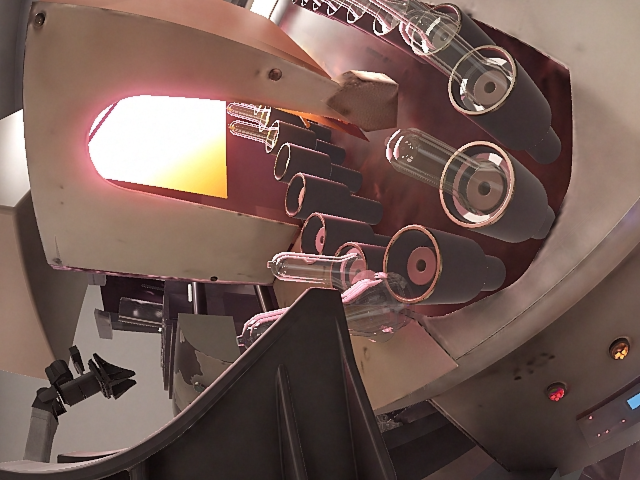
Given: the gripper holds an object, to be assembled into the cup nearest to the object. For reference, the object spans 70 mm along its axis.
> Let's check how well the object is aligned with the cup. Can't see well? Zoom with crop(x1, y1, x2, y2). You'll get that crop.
crop(190, 90, 500, 400)
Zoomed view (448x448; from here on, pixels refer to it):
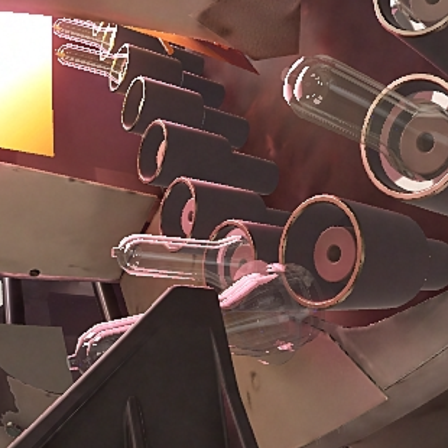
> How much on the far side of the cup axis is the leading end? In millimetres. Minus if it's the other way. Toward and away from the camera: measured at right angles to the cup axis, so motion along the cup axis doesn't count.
-4.3
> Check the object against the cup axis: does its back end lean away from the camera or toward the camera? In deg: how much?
1° away
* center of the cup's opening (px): [316, 252]
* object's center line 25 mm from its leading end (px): [229, 323]
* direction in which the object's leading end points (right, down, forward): [0.87, -0.11, 0.49]
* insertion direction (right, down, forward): [0.86, 0.13, 0.49]
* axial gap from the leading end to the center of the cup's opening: 12.7 mm
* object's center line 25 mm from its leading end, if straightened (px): [230, 302]
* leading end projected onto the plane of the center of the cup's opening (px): [322, 303]
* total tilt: 14°
